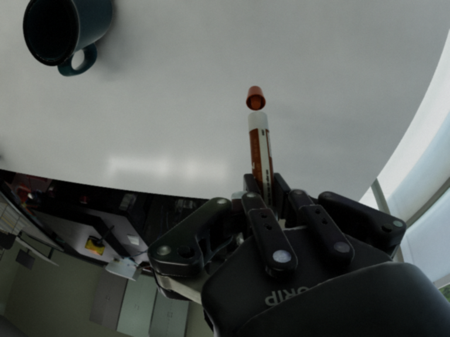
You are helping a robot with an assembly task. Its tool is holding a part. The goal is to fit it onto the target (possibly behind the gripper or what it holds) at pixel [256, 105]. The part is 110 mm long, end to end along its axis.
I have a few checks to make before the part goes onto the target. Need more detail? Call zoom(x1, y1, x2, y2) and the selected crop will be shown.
zoom(210, 80, 310, 180)
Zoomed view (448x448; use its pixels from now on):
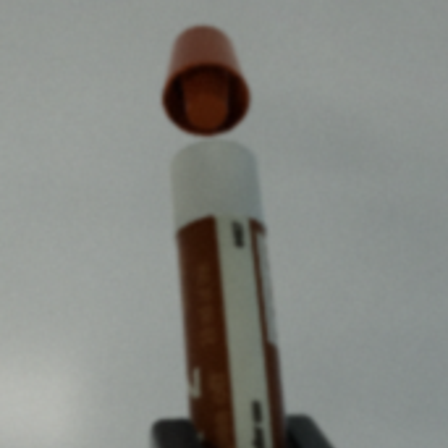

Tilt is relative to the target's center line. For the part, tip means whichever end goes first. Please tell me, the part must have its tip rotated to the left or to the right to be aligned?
To the right.

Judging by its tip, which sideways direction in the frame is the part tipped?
Left

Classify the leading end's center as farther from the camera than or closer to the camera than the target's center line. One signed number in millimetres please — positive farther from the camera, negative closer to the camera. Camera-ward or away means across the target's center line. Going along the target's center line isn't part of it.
1.7

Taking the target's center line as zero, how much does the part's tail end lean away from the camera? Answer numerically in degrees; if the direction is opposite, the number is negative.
24

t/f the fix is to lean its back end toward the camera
true
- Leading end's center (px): (212, 163)
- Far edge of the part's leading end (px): (213, 186)
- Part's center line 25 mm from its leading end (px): (224, 276)
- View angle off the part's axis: 57°
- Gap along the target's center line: 17.1 mm
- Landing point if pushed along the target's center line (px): (210, 119)
